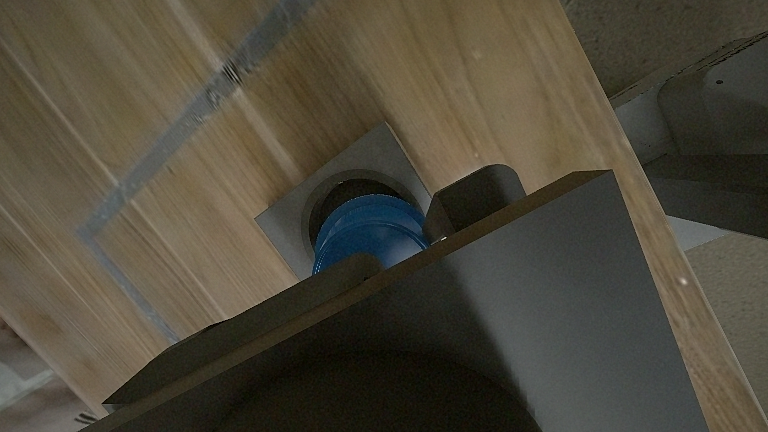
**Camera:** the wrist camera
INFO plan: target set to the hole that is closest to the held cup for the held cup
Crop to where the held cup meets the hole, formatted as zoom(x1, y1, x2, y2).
zoom(240, 130, 520, 410)
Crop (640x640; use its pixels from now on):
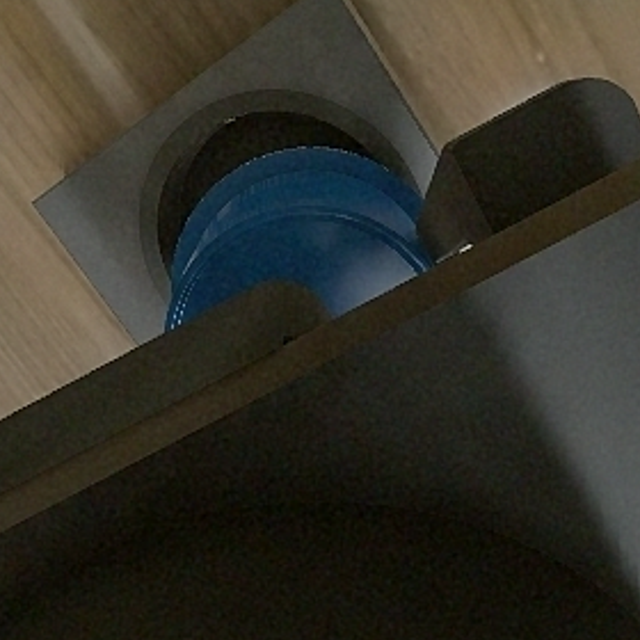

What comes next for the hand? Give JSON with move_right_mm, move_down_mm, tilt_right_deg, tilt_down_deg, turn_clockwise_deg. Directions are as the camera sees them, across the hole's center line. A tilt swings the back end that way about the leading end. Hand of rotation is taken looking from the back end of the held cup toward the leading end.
{"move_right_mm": -13.4, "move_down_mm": -8.8, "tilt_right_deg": -11, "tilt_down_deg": 6, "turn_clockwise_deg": 0}

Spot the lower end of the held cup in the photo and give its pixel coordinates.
(312, 284)

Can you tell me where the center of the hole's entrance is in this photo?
(277, 241)

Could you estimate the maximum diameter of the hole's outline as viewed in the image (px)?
259

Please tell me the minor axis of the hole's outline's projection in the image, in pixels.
237

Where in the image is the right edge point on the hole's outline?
(408, 249)

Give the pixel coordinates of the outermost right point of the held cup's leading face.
(448, 285)

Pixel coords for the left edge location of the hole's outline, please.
(157, 234)

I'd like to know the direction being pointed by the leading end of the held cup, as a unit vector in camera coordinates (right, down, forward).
[-0.02, -0.14, 0.99]

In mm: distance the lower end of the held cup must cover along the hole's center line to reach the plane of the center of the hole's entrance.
11.1 mm

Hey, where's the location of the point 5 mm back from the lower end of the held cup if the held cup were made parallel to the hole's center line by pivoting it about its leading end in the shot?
(309, 290)

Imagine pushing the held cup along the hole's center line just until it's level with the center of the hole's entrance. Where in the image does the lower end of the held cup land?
(319, 269)
